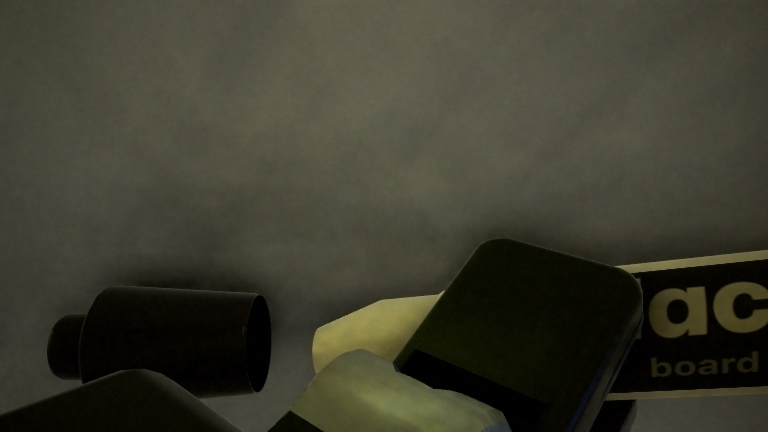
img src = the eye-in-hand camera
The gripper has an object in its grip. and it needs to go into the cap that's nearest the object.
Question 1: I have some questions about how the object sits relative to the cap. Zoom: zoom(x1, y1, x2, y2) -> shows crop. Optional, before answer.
zoom(170, 222, 380, 432)
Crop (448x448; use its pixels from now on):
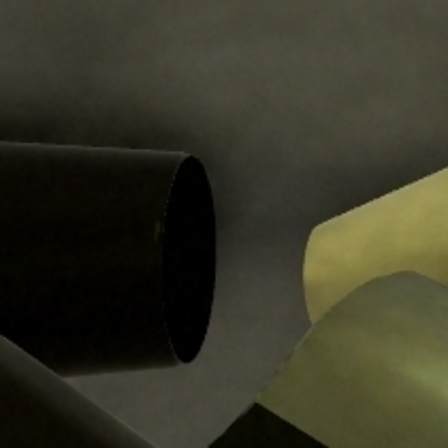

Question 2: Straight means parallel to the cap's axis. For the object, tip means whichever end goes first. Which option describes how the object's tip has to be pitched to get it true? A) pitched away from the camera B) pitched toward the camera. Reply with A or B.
B

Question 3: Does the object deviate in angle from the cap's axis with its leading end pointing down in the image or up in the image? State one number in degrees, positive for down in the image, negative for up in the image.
+3

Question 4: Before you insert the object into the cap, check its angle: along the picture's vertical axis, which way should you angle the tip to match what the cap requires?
Up
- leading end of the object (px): (324, 281)
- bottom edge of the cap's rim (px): (183, 363)
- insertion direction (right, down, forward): [-1.00, 0.03, 0.06]
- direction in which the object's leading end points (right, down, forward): [-0.97, 0.12, 0.23]
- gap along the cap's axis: 10 mm
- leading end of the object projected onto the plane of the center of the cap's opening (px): (185, 284)
